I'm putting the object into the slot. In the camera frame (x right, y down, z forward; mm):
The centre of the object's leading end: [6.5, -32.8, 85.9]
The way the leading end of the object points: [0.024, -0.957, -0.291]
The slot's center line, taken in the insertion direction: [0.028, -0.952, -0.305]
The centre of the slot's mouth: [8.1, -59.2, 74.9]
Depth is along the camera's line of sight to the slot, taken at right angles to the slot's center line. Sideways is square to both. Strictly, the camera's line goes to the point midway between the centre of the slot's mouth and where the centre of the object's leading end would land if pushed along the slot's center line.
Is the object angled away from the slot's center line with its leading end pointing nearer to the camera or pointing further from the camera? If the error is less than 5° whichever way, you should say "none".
none

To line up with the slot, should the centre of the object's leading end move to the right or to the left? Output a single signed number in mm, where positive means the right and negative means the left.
1

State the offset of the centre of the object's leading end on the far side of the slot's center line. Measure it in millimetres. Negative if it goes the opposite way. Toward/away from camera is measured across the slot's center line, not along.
2

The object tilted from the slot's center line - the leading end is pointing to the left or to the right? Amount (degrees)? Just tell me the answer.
0°
